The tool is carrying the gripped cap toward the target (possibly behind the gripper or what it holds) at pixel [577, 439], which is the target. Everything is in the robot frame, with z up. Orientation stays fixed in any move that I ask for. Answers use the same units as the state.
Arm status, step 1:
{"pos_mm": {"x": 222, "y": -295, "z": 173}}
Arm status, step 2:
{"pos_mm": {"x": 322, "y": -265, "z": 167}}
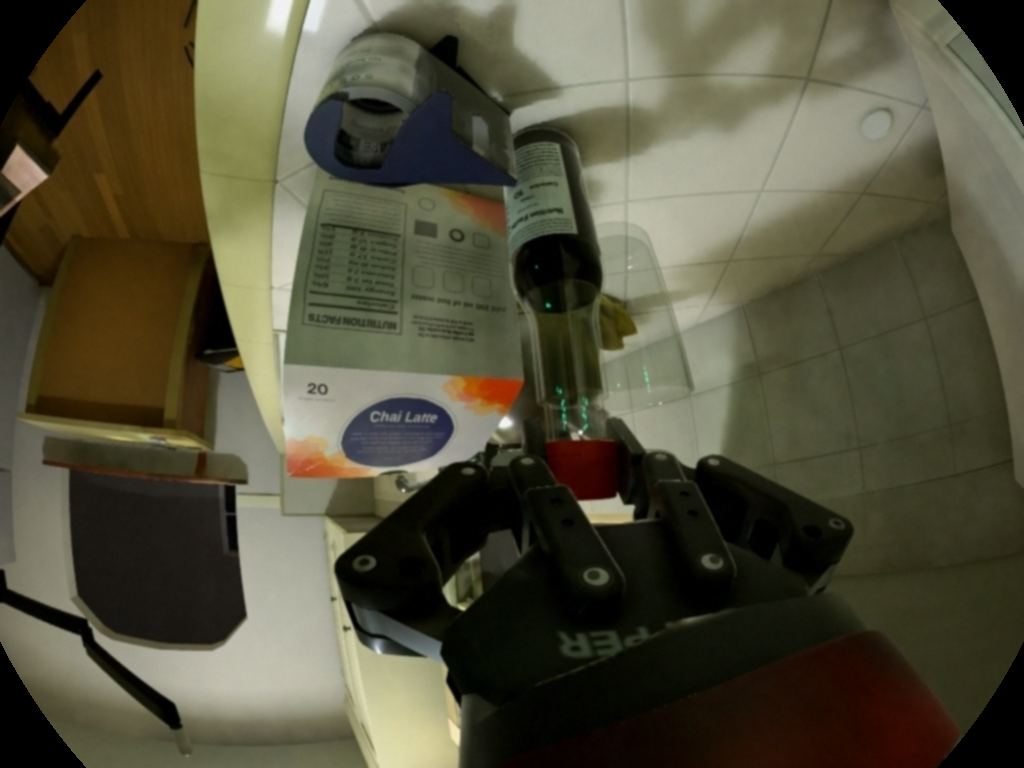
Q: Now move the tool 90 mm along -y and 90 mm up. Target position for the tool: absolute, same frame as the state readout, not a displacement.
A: {"x": 322, "y": -355, "z": 257}
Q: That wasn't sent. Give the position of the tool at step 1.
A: {"x": 222, "y": -295, "z": 173}
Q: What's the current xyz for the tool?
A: {"x": 322, "y": -265, "z": 167}
